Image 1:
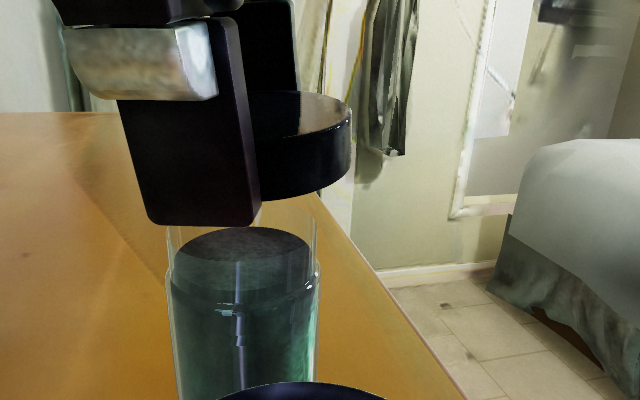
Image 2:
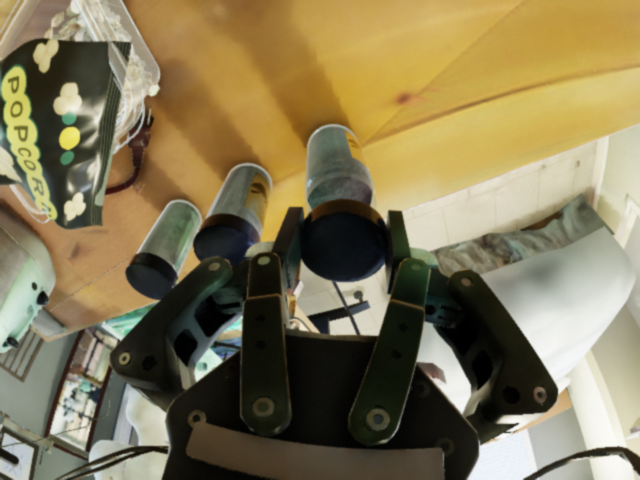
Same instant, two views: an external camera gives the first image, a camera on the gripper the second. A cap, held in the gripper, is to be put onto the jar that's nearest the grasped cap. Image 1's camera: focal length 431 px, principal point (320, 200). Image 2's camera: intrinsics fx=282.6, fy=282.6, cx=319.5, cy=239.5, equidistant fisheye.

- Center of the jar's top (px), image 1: (244, 253)
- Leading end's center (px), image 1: (261, 161)
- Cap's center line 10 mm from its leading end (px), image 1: (258, 122)
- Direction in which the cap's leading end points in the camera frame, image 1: [0.02, 0.89, 0.46]
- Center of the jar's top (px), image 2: (340, 199)
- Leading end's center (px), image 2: (344, 235)
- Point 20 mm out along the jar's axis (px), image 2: (343, 220)
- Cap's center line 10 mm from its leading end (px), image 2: (343, 248)
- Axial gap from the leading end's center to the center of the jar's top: 26 mm
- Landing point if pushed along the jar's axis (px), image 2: (340, 207)
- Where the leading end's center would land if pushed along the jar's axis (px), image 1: (263, 255)
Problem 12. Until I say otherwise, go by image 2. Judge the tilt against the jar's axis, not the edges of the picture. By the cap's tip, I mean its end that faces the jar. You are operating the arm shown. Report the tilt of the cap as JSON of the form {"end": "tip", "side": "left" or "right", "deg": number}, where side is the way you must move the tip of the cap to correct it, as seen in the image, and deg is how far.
{"end": "tip", "side": "left", "deg": 7}
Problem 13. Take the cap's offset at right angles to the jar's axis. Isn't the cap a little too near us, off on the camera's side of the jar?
No
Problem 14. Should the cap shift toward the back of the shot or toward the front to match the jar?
Toward the front
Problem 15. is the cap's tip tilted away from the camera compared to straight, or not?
yes
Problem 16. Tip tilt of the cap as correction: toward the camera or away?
As correction, the tip should be tilted 2° toward the camera.
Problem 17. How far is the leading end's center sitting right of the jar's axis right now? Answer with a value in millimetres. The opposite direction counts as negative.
-1
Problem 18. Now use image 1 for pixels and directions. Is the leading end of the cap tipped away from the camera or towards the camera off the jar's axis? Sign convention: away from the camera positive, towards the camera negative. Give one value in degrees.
6
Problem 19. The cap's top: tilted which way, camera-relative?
Toward the camera.
